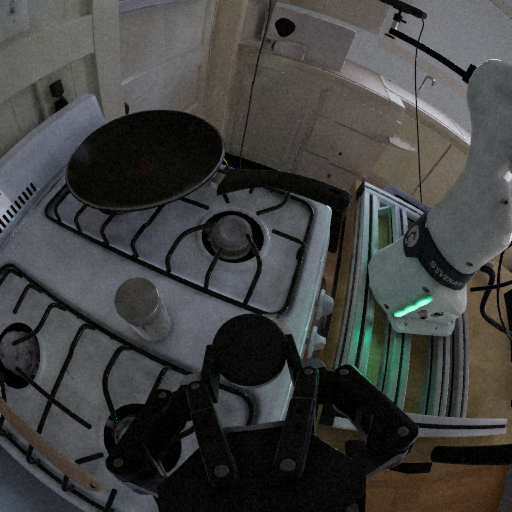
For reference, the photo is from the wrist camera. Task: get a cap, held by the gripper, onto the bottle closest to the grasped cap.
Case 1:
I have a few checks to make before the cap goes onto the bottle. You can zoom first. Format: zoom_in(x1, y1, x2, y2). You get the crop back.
zoom_in(150, 270, 350, 470)
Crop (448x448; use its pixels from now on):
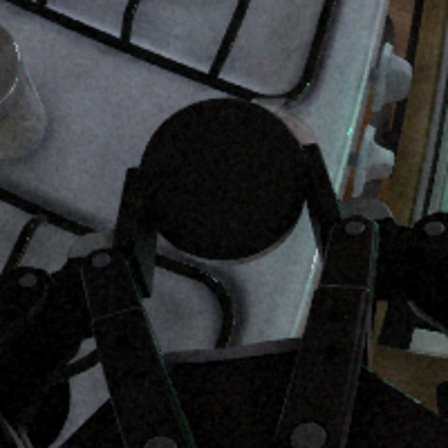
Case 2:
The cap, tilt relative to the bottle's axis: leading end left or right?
right
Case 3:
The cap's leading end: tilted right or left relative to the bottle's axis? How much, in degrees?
right, 13 degrees
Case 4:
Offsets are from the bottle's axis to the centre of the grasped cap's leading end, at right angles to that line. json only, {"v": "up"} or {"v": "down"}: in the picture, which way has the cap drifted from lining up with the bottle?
{"v": "down"}
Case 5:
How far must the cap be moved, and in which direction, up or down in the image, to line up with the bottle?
16.1 mm up
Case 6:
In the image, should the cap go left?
No
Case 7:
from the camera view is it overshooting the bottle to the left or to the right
to the left
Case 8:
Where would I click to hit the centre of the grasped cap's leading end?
(226, 188)
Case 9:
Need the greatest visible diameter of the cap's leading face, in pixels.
157 px
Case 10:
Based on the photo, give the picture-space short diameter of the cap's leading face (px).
150 px
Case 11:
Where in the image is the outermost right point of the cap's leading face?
(305, 186)
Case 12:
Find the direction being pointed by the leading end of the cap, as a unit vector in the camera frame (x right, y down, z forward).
[0.04, 0.56, 0.83]
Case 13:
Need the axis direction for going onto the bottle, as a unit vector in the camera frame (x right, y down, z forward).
[-0.18, 0.51, 0.84]
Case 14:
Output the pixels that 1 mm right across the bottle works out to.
2.7
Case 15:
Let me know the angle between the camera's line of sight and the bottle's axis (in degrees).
19 degrees
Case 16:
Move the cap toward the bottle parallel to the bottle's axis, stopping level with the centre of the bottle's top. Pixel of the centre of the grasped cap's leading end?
(218, 196)
